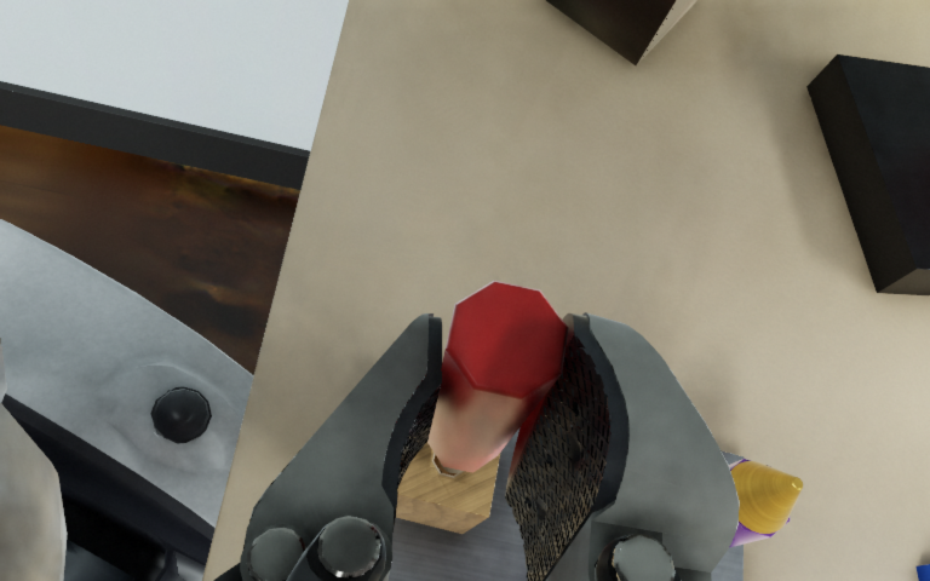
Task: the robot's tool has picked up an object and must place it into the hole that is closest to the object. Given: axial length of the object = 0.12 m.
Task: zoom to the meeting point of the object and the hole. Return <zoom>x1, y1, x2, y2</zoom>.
<zoom>410, 410, 540, 540</zoom>
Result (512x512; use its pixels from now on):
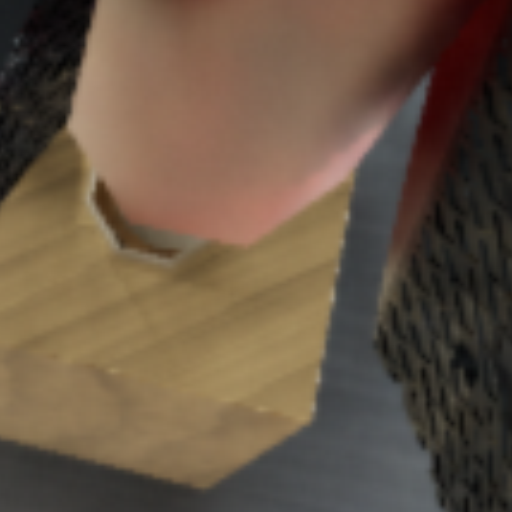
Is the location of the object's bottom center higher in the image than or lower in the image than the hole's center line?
lower
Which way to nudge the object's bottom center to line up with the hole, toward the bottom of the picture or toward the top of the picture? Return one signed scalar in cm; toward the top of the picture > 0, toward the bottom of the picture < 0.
0.19
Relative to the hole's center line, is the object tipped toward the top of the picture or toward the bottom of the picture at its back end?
down
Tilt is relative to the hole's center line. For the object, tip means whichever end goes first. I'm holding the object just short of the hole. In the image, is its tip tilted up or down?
Up
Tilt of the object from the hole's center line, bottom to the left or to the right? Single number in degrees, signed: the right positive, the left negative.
9
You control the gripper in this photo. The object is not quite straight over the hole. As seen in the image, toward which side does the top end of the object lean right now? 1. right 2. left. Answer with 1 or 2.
2
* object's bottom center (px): (170, 193)
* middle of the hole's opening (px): (163, 184)
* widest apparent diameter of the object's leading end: 113 px
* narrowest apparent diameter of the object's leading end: 110 px
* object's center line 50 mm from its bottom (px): (227, 65)
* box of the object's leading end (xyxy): [114, 137, 225, 250]
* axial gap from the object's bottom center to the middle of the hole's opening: 0.50 cm
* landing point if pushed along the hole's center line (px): (156, 208)
